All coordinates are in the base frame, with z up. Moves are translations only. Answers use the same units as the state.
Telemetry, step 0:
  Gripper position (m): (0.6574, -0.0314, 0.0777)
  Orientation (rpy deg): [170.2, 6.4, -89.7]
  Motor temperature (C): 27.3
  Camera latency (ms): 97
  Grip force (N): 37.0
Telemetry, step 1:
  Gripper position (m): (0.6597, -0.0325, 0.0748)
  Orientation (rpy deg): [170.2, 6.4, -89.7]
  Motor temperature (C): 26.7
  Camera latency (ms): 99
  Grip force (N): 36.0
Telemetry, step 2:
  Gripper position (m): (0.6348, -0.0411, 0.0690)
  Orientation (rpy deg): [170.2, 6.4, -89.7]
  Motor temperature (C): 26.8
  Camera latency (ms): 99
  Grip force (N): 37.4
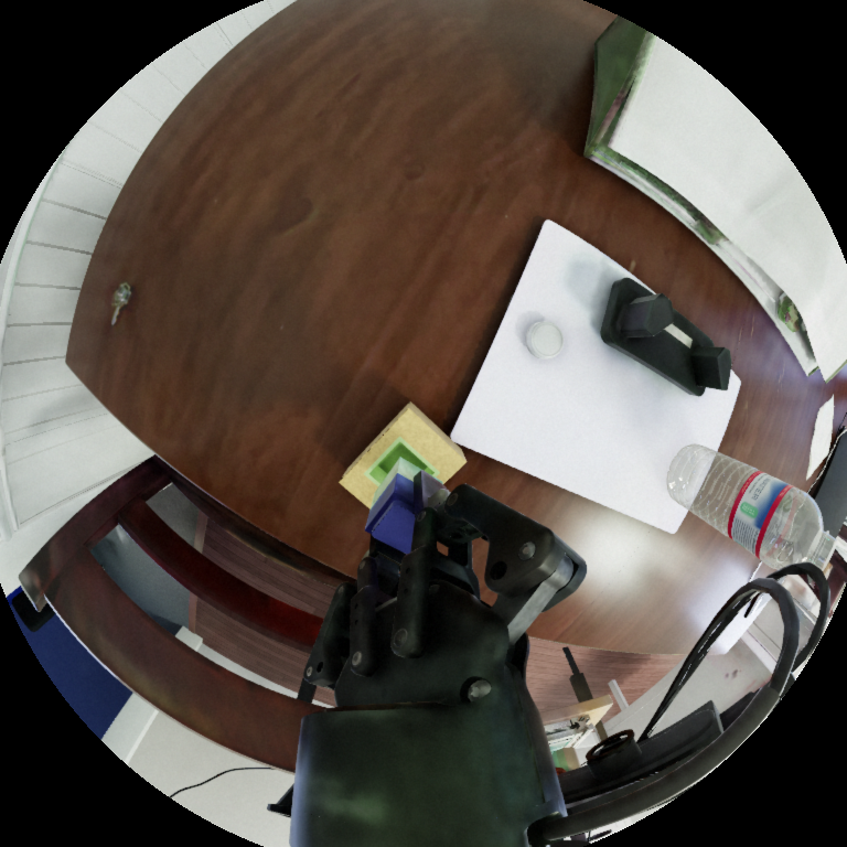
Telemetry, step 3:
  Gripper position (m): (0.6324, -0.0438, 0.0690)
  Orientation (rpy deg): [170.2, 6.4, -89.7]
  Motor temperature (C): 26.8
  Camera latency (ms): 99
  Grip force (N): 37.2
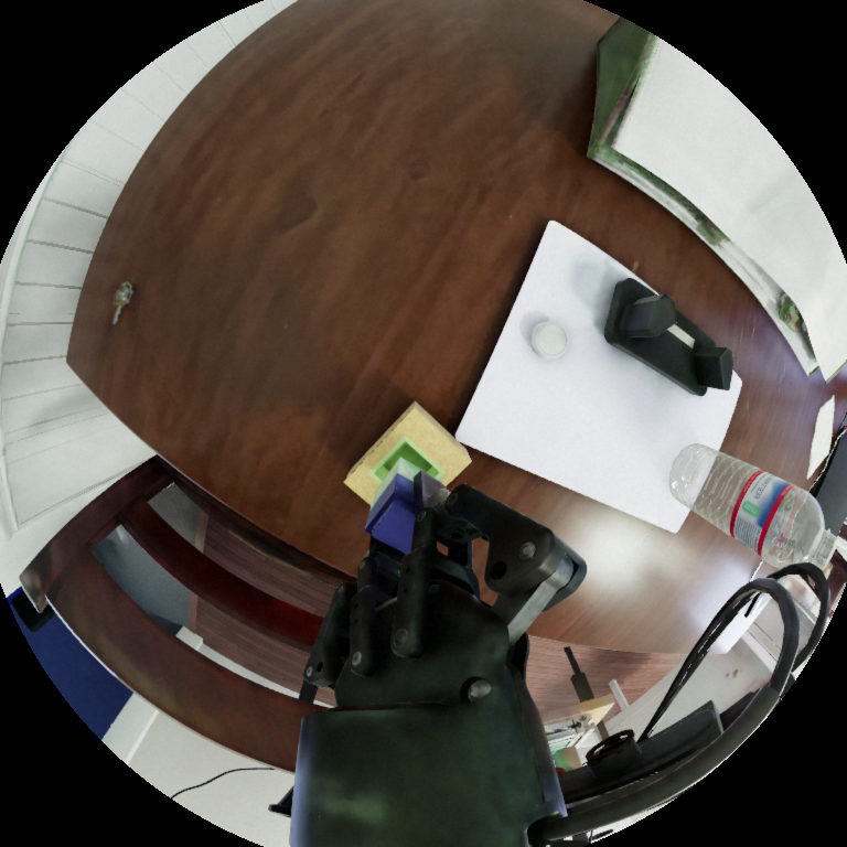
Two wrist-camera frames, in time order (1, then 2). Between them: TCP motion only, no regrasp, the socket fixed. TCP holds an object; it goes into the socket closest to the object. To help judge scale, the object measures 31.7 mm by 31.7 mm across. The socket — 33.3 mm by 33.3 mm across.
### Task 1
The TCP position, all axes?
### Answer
(0.6324, -0.0438, 0.0690)
